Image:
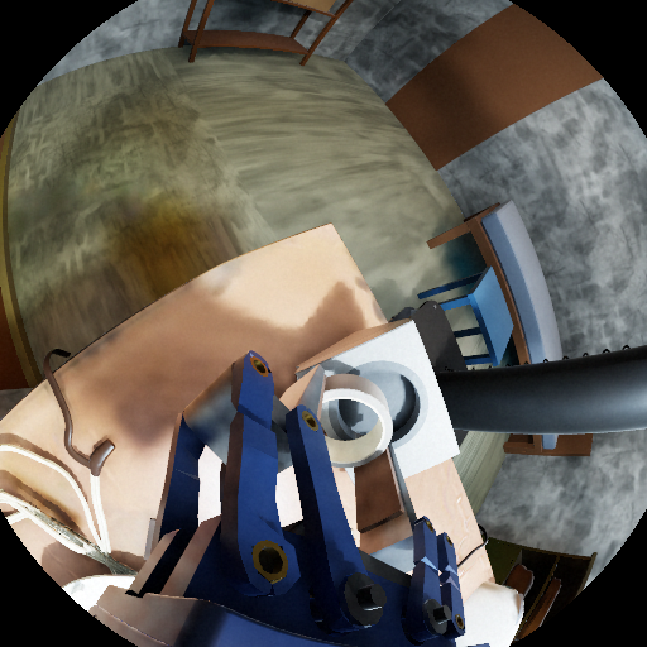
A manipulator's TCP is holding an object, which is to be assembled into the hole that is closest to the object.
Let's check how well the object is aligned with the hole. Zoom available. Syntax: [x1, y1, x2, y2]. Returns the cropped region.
[220, 280, 490, 550]
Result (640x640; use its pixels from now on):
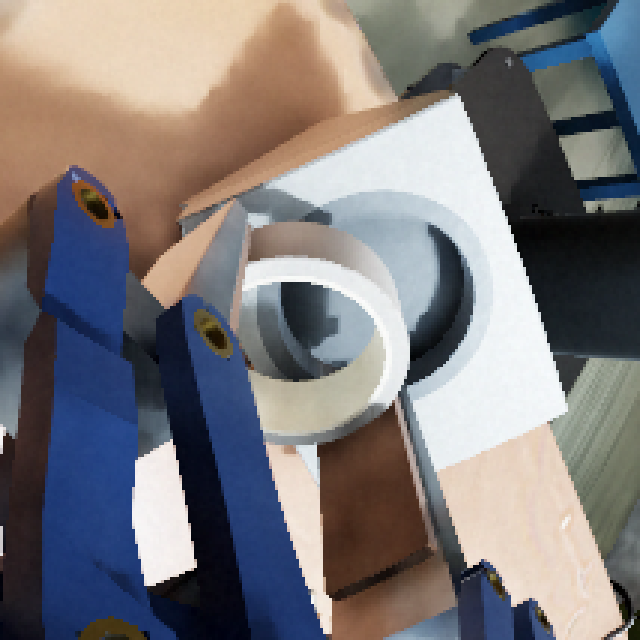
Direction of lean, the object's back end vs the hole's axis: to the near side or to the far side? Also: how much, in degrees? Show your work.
Leading end at [295, 315]
10 mm back along its center line: [293, 339]
If it were straight, that would be at [293, 335]
The difference has a component of 4.5 px to the far side
At about 4.27 px/mm, that's 4.5 / 4.27 = 1.1 mm
Its back end leans asin(1.1 / 10) = 6° that way, so its leading end points to the near side
Answer: 6° to the far side
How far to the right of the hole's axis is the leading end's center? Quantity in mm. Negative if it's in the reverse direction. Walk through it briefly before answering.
Leading end at [295, 315], hole at [377, 308]
Gap along the axis ≈ 7.0 mm
Pushed straight in, it lands at [295, 303]
Its miss has a component of 81.0 px left
Scale that way ≈ 4.3 px/mm
Offset = 81.0 / 4.3 = 18.8 mm
Answer: -18.8
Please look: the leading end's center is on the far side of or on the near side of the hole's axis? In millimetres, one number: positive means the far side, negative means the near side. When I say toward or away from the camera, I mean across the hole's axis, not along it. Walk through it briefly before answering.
Leading end at [295, 315], hole at [377, 308]
Gap along the axis ≈ 7.0 mm
Pushed straight in, it lands at [295, 303]
Its miss has a component of 13.9 px to the near side
Scale that way ≈ 3.89 px/mm
Offset = 13.9 / 3.89 = 3.6 mm
Answer: -3.6
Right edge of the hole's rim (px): [474, 293]
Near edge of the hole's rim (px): [369, 212]
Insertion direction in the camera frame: [0.10, -0.07, 0.99]
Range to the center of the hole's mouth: 14.5 cm
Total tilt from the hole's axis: 6°
